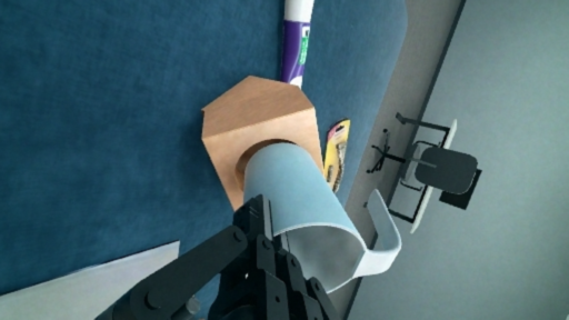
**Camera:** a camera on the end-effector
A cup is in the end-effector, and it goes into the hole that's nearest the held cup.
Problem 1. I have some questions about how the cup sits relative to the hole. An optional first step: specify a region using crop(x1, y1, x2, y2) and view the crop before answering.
crop(130, 80, 350, 300)
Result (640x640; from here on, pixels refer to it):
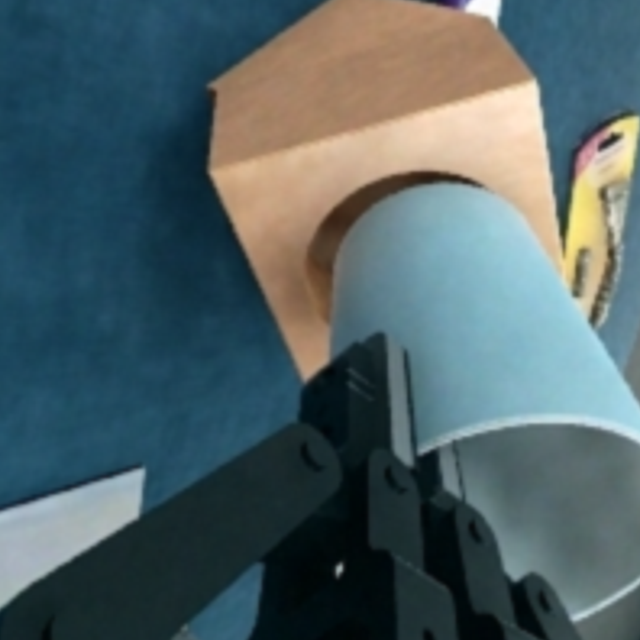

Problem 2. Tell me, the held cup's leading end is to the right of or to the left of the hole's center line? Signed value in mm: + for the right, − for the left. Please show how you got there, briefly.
Leading end at [435, 267], hole at [416, 267]
Gap along the axis ≈ 1.7 mm
Pushed straight in, it lands at [434, 264]
Its miss has a component of 18.9 px to the right
Scale that way ≈ 3.09 px/mm
Offset = 18.9 / 3.09 = 6.1 mm
Answer: 6.1

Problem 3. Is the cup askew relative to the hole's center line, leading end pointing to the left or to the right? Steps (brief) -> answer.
Leading end at [435, 267]
50 mm back along its center line: [463, 377]
If it were straight, that would be at [470, 374]
The difference has a component of 6.7 px to the left
At about 3.7 px/mm, that's 6.7 / 3.7 = 1.8 mm
Its rear end leans asin(1.8 / 50) = 2° that way, so its leading end points to the right
Answer: right
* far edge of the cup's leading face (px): [456, 338]
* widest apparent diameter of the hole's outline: 220 px
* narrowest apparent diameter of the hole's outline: 175 px
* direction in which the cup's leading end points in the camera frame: [-0.17, -0.56, 0.81]
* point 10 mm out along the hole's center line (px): [421, 286]
